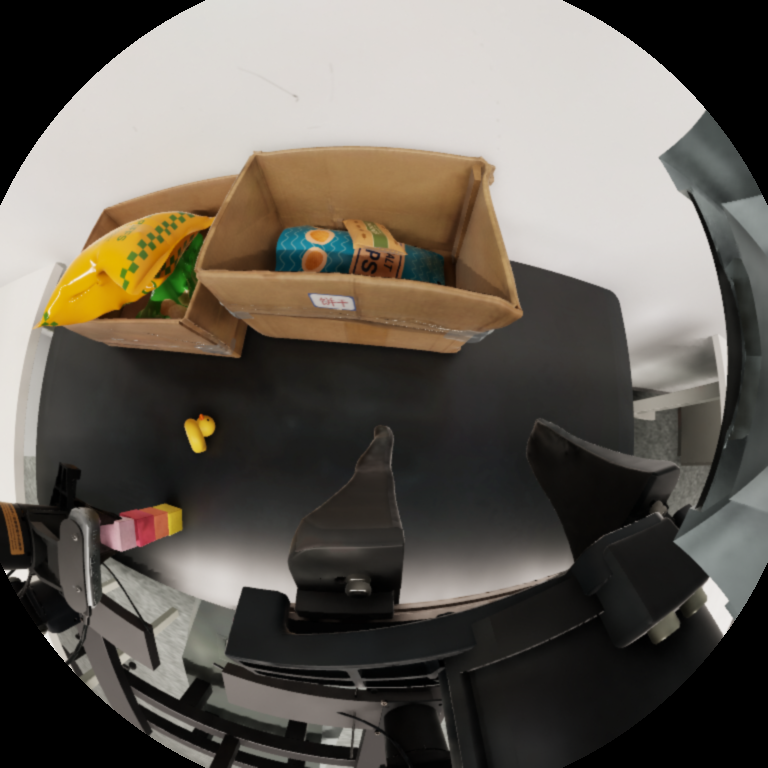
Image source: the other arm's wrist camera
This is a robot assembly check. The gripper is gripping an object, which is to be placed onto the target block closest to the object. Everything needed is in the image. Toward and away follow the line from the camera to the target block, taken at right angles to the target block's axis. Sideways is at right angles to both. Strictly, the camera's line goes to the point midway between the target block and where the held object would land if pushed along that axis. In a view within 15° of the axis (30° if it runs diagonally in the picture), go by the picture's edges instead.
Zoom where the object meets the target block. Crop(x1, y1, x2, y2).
crop(60, 470, 160, 570)
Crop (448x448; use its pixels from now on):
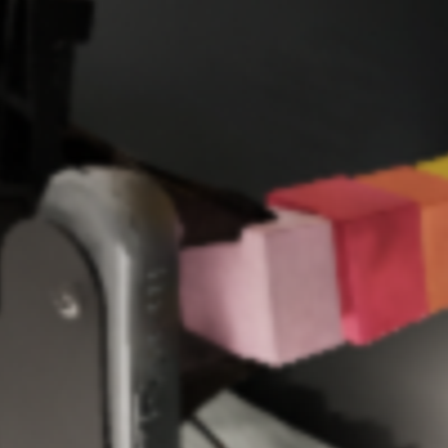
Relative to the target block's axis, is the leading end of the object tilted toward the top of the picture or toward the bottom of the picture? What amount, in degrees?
down, 2 degrees
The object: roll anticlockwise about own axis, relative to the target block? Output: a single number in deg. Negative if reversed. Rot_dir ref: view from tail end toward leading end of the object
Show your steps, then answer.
Across its leading end, its midline runs from [286, 209] to [298, 333]
Matched to the target block, that would run from [290, 210] to [294, 331]
So it's rolled about 5° anticlockwise
Answer: +5
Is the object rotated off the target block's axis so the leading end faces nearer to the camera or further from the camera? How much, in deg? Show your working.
If it were straight, the object would be seen about 51° from end-on
It's seen about 40° from end-on
Its tail end leans 51 - 40 = 11° nearer to the camera, so its leading end points further from the camera
Answer: further, 11 degrees
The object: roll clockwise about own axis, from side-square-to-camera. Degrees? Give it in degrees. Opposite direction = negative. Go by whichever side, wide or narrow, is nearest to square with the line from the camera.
+19
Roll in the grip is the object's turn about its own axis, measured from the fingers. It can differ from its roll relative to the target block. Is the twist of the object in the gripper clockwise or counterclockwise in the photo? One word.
counterclockwise
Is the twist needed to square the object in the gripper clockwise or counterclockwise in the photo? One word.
clockwise
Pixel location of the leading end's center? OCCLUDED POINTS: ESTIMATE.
[291, 271]
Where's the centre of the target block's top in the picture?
[310, 268]
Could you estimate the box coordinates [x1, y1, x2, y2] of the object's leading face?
[242, 200, 345, 344]
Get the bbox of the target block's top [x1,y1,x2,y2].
[265, 190, 360, 347]
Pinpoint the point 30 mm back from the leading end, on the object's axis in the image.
[229, 286]
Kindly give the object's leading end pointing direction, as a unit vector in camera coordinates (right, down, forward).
[-0.21, 0.29, 0.93]
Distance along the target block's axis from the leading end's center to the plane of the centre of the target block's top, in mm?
7.9 mm
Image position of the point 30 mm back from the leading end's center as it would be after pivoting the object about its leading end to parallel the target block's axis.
[219, 294]
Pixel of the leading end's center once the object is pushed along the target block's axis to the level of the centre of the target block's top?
[310, 266]
